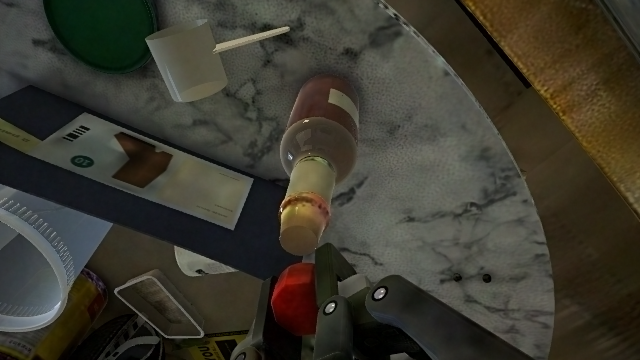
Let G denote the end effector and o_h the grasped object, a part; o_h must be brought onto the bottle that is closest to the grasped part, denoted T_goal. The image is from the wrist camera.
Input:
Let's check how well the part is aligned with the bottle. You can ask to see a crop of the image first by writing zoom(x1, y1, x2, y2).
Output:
zoom(250, 180, 420, 350)
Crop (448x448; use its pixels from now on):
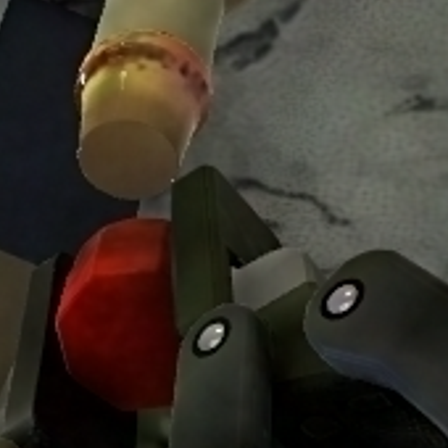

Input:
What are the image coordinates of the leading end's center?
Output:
(148, 285)

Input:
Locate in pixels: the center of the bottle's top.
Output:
(128, 160)

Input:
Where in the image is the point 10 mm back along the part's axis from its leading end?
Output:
(142, 324)

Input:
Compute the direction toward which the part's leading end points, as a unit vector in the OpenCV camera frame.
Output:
[0.06, -0.33, 0.94]

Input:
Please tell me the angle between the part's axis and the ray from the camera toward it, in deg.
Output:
34 degrees

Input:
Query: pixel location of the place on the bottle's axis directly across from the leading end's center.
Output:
(104, 270)

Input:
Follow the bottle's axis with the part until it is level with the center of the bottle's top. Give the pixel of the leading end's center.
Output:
(167, 174)

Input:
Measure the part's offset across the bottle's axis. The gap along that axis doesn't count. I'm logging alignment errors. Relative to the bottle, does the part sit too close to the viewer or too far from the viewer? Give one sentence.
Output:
It sits too far from the viewer.

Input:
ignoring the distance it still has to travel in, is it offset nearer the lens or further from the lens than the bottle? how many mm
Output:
further from the lens, 1.5 mm

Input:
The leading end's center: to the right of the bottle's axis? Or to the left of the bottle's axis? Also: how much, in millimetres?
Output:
right, 7.3 mm

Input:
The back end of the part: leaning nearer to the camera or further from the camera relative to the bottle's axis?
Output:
nearer

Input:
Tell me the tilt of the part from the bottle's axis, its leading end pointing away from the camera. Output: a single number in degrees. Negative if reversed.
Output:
12
